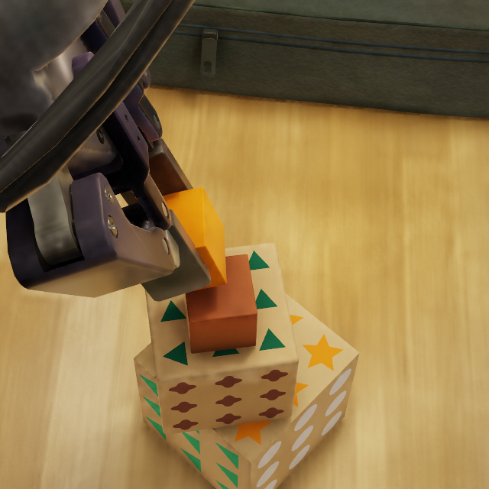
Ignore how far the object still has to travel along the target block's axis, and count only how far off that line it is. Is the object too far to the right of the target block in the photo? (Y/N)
N
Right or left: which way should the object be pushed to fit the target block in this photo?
It should be pushed to the right.
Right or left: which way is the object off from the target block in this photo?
It's off to the left.
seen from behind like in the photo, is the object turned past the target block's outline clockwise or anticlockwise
clockwise
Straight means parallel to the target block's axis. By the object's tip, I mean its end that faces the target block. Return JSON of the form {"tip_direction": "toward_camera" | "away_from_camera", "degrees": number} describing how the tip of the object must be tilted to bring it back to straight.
{"tip_direction": "away_from_camera", "degrees": 2.5}
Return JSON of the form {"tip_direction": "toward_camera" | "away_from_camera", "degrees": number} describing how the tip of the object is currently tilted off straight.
{"tip_direction": "toward_camera", "degrees": 2.5}
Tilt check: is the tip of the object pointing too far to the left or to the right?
right
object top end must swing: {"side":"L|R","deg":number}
{"side":"R","deg":16.6}
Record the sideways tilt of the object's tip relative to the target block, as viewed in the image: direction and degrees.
Right, 16.6°
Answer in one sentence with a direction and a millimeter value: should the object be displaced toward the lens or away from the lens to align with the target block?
It should be displaced 8.0 mm toward the lens.
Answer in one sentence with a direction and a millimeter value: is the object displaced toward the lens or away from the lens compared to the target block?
It is displaced 8.0 mm away from the lens.
